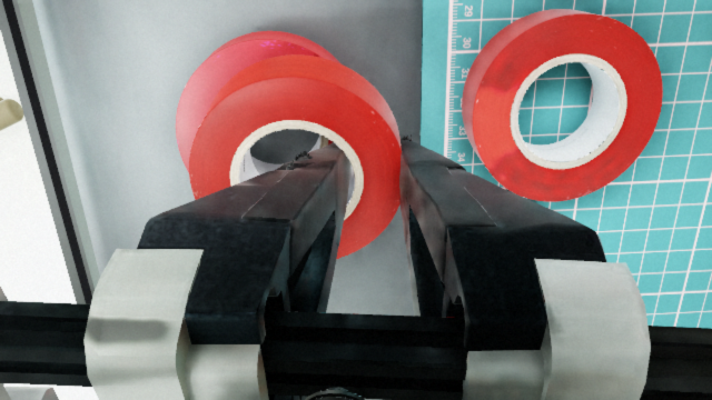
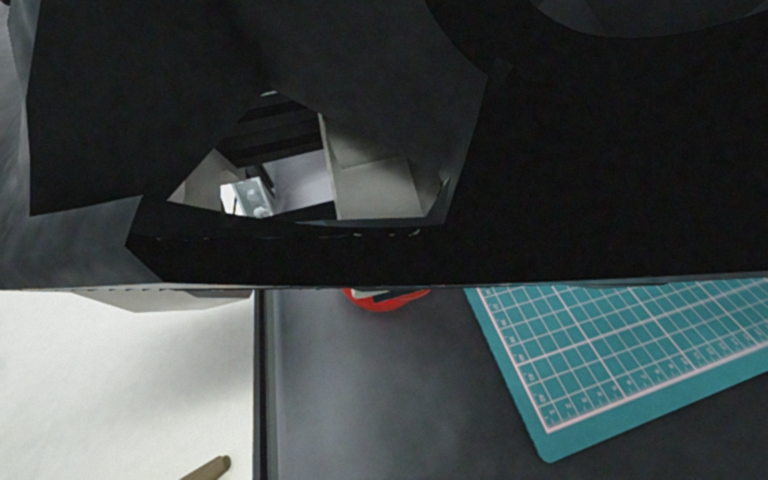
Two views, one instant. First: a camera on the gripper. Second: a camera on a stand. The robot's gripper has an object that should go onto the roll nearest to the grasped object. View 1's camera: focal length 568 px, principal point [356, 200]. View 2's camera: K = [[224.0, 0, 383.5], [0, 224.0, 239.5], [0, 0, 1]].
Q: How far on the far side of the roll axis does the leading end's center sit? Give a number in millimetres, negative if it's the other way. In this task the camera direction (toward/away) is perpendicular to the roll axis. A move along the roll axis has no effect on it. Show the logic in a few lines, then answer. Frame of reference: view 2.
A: View 2: leading end at [396, 250], roll at [379, 257]
View 1: leading end at [302, 150], roll at [271, 137]
Let g be the gap along the axis, d the offset away from view 2's camera, and s the offset to the right in view 2
s ≈ 10.2 mm
In view 2 it looks 4.3 mm out along the axis: 0.42 g + 0.9 d - 0.08 s = 4.3
In view 1 it looks 1.1 mm out along the axis: 0.32 g - 0.95 d = 1.1
Solving: g = 8.5 mm, d = 1.7 mm
=> 1.7

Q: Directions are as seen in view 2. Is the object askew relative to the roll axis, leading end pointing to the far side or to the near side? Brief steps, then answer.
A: If it were straight, the object would be seen about 27° from end-on
It's seen about 19° from end-on
Its tail end leans 27 - 19 = 8° to the near side, so its leading end points to the far side
=> far side

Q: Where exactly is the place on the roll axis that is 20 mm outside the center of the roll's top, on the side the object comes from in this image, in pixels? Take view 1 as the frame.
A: [265, 159]

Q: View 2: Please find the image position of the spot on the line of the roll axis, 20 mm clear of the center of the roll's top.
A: [379, 241]

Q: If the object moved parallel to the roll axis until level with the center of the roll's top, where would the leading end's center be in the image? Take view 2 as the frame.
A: [395, 256]

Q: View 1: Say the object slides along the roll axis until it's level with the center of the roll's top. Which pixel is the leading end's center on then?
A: [303, 141]
